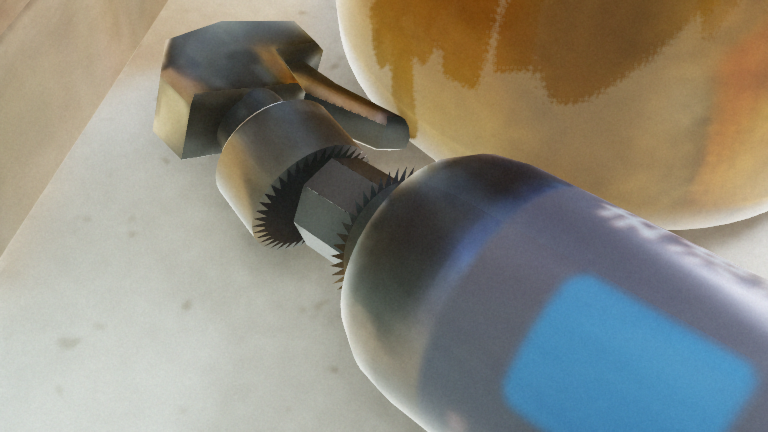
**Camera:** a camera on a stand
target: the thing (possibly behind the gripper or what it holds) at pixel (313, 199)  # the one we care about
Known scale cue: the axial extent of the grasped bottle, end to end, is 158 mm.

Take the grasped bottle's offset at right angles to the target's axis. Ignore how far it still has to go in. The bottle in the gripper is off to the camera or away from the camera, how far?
To the camera, 3 mm.

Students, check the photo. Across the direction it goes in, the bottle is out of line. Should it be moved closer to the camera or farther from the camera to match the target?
Farther

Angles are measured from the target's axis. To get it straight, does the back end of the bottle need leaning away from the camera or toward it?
Away from the camera

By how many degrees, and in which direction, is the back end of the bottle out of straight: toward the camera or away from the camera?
9.5°, toward the camera

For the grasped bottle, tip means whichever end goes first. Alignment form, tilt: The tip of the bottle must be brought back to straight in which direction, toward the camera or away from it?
The tip must be brought back 9.5° toward the camera.

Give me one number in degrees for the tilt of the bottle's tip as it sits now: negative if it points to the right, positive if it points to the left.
+13.7°

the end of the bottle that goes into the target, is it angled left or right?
left

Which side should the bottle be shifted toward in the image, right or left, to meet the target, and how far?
Left, 3 mm
